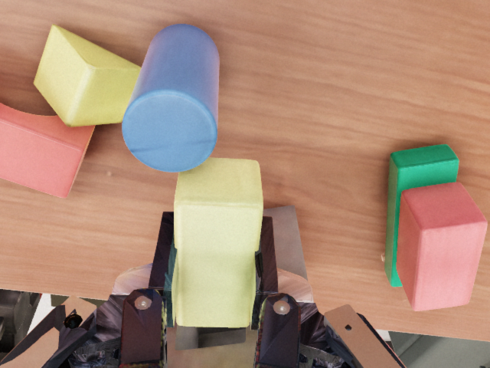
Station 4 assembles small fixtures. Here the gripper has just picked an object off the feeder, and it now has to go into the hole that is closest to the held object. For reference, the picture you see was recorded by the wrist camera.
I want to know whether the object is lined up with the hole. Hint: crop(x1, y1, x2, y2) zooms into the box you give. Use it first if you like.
crop(70, 108, 330, 368)
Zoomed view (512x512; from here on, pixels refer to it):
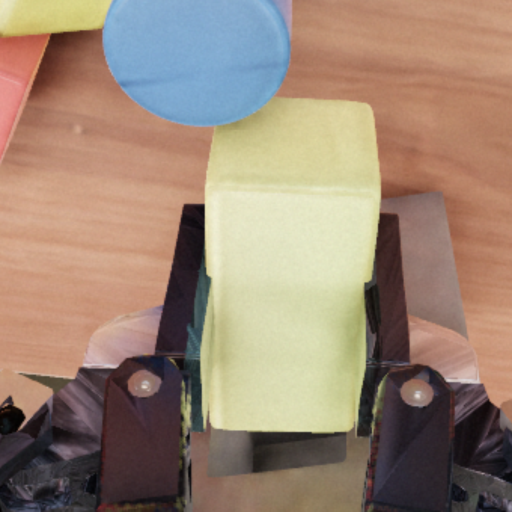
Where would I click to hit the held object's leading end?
[284, 377]
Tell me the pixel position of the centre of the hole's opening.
[278, 407]
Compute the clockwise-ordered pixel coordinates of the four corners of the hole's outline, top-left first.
[218, 360], [343, 343], [347, 462], [205, 478]
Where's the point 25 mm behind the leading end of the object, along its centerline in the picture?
[288, 290]
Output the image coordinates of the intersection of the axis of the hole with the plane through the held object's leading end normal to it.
[268, 380]
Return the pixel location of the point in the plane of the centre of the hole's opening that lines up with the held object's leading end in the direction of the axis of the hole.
[293, 404]
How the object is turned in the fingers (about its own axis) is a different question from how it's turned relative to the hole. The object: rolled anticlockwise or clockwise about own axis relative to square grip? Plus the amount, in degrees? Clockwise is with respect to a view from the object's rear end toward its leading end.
1° anticlockwise
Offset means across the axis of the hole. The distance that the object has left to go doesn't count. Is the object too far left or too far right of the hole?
right
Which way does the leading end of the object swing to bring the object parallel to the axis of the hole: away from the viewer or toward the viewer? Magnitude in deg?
1° away
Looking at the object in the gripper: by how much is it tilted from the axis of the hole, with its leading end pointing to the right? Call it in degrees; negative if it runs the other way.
-14
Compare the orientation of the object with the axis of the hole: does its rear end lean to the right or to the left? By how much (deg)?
14° right
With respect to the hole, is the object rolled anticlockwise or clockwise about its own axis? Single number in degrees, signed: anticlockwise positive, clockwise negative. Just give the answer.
0
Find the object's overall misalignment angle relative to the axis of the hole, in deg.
15
